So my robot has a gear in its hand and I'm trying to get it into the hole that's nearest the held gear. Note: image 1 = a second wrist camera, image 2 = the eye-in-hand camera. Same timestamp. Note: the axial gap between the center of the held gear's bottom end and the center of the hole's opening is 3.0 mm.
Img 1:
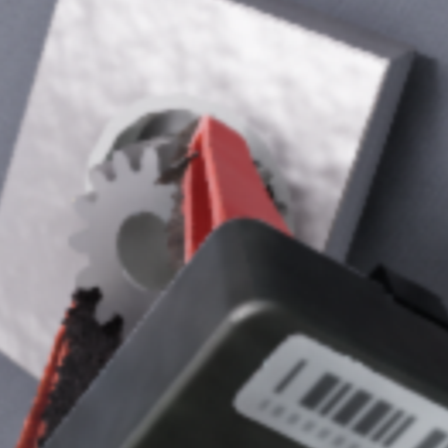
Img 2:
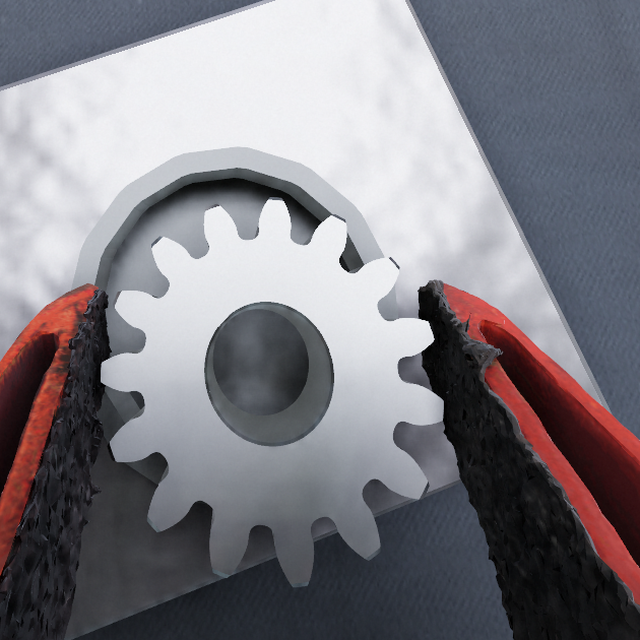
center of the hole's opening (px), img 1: (181, 210)
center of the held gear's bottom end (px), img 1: (207, 222)
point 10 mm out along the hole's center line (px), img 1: (163, 222)
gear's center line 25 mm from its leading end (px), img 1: (148, 251)
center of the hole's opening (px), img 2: (232, 312)
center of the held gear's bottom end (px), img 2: (260, 360)
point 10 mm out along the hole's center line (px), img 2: (234, 318)
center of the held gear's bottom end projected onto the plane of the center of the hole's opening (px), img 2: (259, 357)
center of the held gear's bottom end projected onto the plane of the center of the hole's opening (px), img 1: (212, 218)
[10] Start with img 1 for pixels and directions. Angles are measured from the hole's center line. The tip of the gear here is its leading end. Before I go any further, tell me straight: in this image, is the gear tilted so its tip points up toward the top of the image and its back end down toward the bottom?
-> No
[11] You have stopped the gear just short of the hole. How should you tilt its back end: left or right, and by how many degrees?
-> Right, 5.5°
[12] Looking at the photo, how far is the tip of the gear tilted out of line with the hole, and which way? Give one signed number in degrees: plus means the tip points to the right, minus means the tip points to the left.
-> 5.5°
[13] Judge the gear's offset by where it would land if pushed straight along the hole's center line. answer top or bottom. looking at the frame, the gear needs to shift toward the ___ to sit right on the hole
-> top
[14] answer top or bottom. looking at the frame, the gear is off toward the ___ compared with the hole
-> bottom
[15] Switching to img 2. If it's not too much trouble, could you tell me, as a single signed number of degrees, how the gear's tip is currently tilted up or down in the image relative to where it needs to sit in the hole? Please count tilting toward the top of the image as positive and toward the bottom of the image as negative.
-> -5.5°
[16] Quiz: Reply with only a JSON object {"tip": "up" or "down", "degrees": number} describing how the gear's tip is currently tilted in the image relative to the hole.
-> {"tip": "down", "degrees": 5.5}
